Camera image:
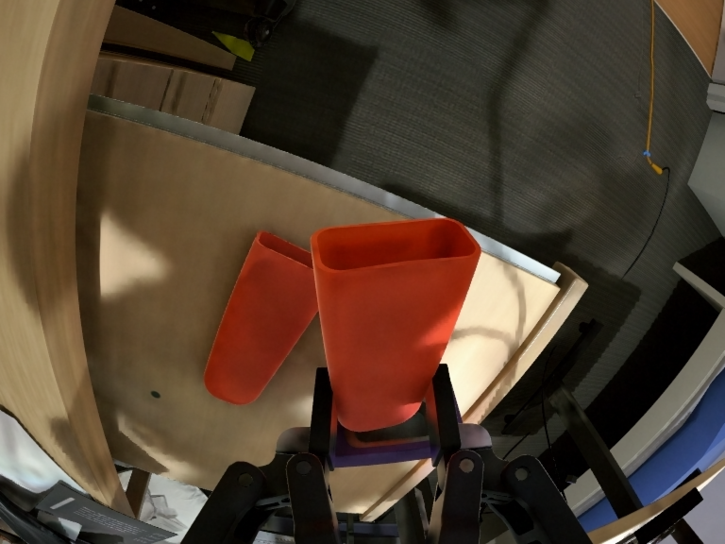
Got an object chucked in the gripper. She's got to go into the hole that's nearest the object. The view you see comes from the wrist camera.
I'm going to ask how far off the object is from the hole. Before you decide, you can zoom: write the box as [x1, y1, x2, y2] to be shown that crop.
[180, 170, 530, 520]
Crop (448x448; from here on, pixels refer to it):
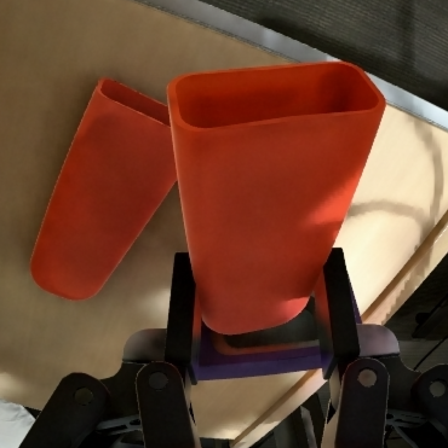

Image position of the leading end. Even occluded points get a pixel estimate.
(249, 314)

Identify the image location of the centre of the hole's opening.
(272, 321)

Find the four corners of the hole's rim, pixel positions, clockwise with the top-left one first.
(219, 302), (316, 293), (327, 338), (224, 349)

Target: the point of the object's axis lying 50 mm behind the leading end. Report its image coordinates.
(259, 241)

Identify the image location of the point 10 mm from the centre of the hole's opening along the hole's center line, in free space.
(276, 310)

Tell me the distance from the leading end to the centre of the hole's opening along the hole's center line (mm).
2.9 mm

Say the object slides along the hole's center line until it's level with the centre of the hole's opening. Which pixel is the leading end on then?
(249, 317)

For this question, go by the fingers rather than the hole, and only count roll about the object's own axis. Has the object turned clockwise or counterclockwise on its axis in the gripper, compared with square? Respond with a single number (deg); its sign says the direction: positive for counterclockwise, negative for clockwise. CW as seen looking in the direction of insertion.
12.7

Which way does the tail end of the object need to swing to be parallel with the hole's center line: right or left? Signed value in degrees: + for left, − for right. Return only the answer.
-0.9

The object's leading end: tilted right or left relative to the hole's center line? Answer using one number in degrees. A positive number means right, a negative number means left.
0.9

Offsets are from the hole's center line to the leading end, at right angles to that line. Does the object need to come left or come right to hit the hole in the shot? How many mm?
Right, 9.3 mm

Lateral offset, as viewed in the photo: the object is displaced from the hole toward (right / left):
Left

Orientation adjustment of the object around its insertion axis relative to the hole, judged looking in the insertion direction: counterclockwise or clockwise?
clockwise

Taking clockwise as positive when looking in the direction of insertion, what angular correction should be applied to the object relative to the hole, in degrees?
6.5°
